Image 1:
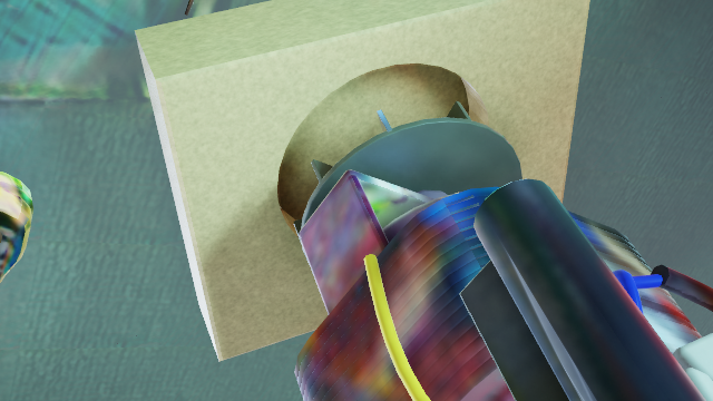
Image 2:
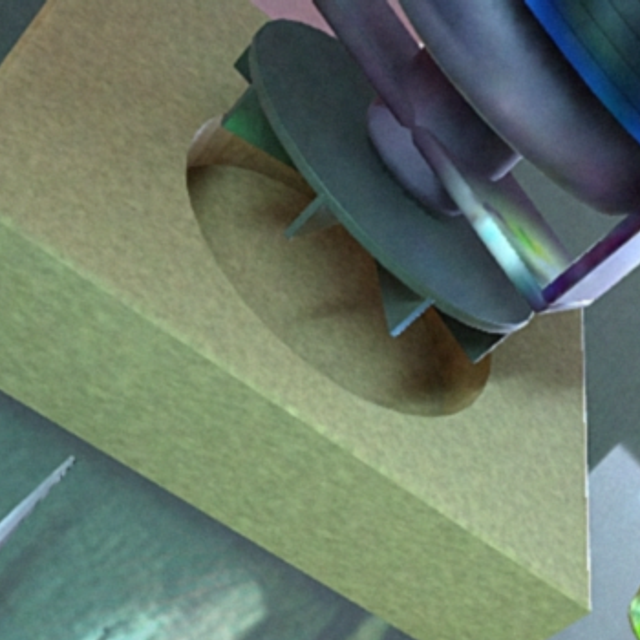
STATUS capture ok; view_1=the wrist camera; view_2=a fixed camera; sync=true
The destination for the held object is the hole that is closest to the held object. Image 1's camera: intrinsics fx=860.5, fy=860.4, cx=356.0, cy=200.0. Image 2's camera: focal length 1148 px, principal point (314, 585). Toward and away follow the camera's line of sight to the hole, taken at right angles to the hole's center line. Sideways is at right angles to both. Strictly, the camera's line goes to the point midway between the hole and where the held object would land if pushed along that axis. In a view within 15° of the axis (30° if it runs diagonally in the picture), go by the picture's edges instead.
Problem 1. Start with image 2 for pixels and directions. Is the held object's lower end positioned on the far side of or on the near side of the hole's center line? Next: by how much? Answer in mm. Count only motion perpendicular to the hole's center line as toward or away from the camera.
far side, 4.6 mm

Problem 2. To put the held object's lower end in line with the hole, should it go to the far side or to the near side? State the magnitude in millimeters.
near side, 4.6 mm

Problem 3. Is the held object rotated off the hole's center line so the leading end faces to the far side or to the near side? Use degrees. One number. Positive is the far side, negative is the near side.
-6

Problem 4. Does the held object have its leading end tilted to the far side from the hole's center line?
no

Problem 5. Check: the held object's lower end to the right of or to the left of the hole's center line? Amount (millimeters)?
left, 3.3 mm

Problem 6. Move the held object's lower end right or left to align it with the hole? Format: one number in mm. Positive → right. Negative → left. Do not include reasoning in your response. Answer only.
3.3
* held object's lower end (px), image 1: (403, 192)
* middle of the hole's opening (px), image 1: (387, 167)
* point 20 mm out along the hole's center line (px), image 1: (416, 207)
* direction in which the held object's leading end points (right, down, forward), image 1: [-0.30, -0.66, 0.68]
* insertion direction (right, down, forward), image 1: [-0.37, -0.58, 0.73]
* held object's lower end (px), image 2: (367, 211)
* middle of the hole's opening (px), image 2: (350, 259)
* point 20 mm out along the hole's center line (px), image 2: (423, 178)
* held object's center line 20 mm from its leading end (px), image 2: (449, 128)
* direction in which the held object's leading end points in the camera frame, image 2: [-0.65, 0.50, 0.57]
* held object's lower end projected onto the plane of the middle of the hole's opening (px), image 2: (344, 236)
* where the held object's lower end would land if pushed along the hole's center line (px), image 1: (394, 179)

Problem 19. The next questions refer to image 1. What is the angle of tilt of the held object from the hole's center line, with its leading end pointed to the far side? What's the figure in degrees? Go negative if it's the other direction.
-3
